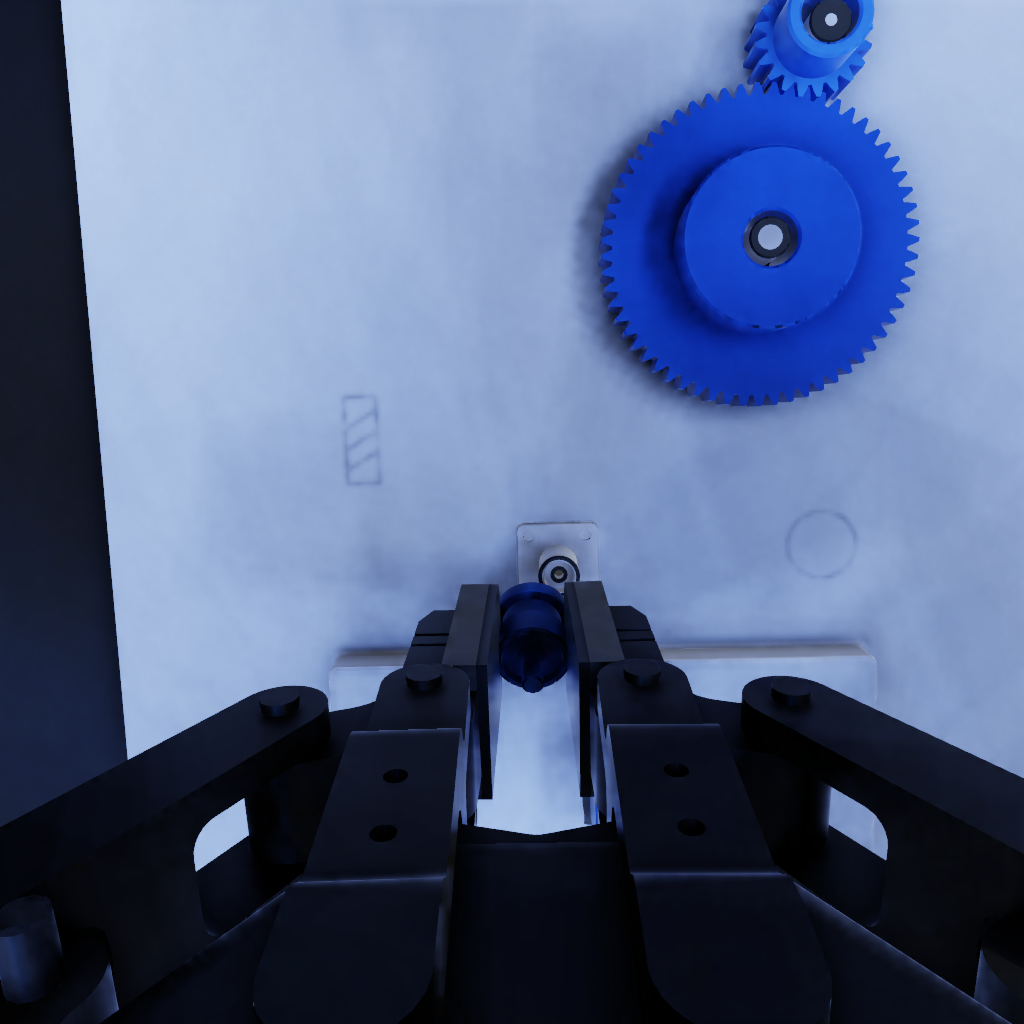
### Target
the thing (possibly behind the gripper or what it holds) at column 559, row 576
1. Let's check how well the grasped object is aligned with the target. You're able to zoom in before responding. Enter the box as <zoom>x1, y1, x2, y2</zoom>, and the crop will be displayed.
<zoom>420, 490, 640, 710</zoom>
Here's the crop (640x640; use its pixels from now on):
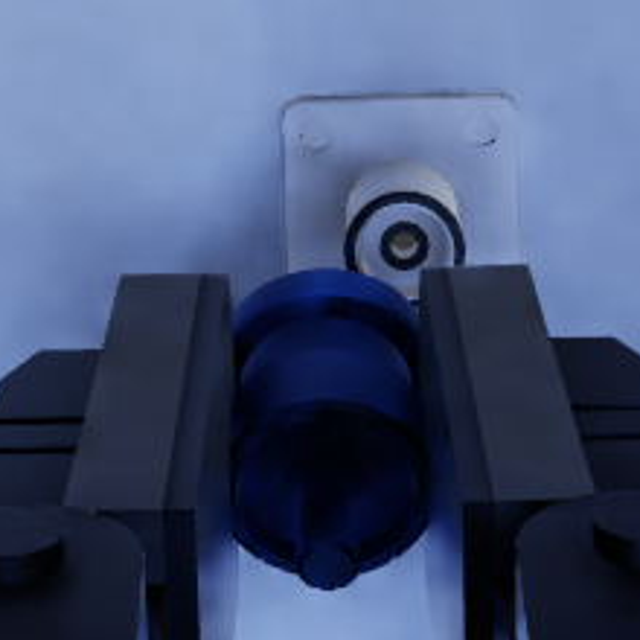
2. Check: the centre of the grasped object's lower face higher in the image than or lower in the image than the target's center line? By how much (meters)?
0.006 m lower
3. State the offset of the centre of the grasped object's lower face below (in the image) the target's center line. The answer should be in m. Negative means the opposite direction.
0.006
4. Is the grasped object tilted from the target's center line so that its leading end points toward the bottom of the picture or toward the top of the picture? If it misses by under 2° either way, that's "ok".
Up
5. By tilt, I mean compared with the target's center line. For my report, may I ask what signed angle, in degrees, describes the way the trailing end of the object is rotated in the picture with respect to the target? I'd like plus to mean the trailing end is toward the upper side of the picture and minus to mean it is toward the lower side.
-20°
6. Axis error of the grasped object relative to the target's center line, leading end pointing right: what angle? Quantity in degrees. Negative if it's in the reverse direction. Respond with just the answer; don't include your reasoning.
-1
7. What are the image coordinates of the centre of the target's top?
(405, 252)
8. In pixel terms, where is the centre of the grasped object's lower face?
(325, 357)
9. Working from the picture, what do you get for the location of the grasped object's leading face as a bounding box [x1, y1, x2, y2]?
[216, 264, 435, 446]
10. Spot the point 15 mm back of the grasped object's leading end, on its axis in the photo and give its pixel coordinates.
(326, 492)
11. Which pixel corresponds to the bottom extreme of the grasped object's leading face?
(325, 447)
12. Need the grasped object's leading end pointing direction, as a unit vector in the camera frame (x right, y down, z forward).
[0.02, -0.45, 0.89]
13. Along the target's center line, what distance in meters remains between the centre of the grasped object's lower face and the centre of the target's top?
Unclear when looking along the axis: about 0.000 to 0.012 m. A look from the side would settle it.
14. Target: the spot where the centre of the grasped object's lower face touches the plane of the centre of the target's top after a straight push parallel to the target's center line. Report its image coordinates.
(327, 338)
